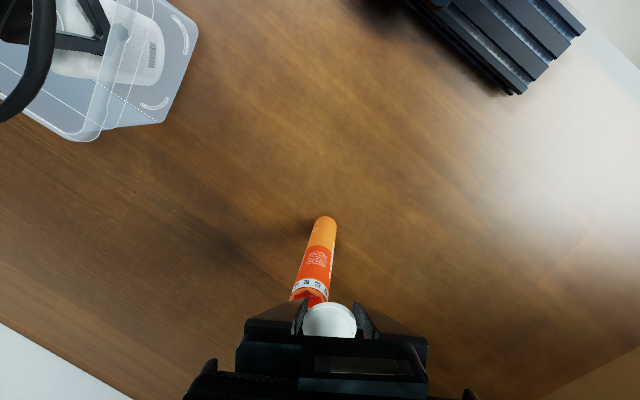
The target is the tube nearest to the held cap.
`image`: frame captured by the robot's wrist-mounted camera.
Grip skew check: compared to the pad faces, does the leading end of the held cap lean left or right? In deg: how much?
Unclear from this view: probably between 12° left and 18° right. A closer look or another angle would help.
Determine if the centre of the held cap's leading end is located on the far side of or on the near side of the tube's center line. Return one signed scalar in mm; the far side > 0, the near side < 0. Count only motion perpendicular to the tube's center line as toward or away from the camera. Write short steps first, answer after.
Leading end at [329, 323], tube at [307, 306]
Gap along the axis ≈ 15.1 mm
Pushed straight on, it lands at [331, 306]
Its miss has a component of 4.2 px to the near side
Scale that way ≈ 1.12 px/mm
Offset = 4.2 / 1.12 = 3.8 mm
=> -3.8
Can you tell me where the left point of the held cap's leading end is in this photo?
[303, 319]
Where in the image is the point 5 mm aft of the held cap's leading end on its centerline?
[329, 329]
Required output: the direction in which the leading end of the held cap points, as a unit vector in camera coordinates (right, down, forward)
[0.04, -0.29, 0.96]
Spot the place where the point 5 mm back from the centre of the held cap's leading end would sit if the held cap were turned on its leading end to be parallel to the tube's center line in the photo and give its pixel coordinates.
[328, 329]
